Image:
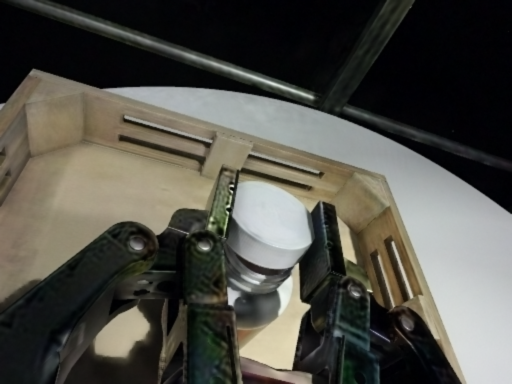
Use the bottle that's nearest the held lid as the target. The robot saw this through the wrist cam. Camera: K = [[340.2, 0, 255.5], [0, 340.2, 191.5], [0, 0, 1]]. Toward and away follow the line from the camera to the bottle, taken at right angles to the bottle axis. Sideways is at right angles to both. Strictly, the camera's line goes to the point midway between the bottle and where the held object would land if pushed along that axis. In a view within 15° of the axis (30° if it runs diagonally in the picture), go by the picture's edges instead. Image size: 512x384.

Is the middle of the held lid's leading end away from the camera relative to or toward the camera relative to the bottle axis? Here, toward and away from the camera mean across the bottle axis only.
toward
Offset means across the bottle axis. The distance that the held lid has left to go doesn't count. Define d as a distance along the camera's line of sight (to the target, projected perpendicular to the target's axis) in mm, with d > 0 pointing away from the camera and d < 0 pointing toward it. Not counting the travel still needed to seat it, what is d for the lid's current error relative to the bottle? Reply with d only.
-4.8
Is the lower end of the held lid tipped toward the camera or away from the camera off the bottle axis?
toward
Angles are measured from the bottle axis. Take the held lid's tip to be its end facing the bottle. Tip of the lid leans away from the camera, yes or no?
No
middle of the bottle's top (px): x=263, y=243
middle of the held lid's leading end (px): x=261, y=231
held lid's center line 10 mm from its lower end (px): x=271, y=214
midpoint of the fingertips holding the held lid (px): x=270, y=199
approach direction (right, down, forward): [-0.38, 0.62, 0.69]
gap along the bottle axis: 11.1 mm
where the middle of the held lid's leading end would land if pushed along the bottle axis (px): x=251, y=245
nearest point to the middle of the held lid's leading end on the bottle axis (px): x=273, y=229
